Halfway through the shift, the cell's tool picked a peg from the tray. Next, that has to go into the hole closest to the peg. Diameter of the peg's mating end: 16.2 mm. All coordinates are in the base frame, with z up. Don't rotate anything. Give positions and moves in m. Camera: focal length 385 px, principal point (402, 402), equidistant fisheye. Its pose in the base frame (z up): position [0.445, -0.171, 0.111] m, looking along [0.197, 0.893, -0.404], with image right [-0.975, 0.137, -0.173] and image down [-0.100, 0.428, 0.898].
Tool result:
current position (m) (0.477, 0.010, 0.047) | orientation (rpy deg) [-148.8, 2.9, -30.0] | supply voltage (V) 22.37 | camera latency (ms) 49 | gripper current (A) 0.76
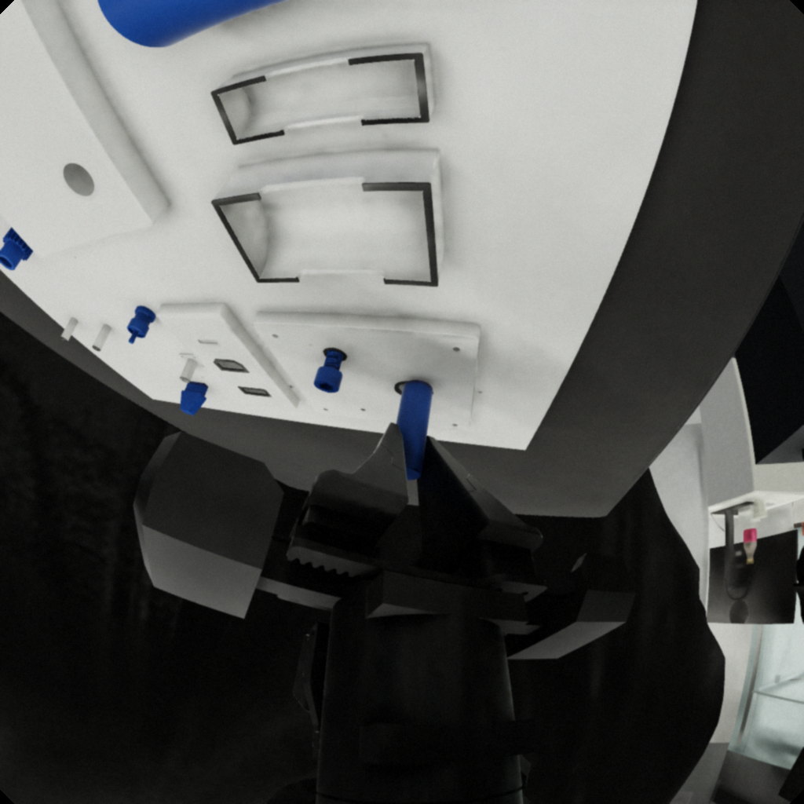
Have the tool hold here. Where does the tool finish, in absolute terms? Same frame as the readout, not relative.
(0.477, 0.010, 0.047)
